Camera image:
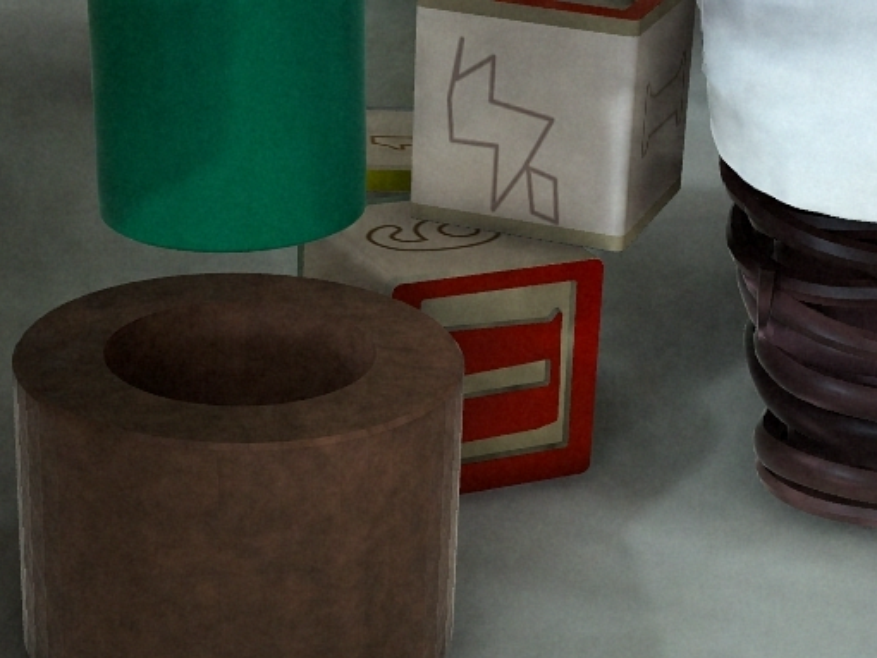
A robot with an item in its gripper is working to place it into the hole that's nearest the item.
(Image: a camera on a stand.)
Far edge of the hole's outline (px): (240, 300)
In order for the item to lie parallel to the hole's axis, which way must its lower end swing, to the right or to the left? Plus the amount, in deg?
2° left
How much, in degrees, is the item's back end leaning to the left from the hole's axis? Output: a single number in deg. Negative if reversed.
2
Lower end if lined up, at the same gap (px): (241, 208)
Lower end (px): (233, 208)
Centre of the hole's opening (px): (240, 351)
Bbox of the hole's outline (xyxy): [103, 301, 376, 406]
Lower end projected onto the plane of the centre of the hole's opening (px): (233, 351)
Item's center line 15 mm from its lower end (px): (228, 71)
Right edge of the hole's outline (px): (377, 352)
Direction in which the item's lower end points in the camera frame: [-0.02, 0.90, 0.43]
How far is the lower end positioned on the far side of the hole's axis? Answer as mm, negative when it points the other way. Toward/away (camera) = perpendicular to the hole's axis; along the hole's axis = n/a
-0.1
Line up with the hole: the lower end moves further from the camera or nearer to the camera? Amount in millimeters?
0.1 mm further
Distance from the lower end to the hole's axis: 0.8 mm
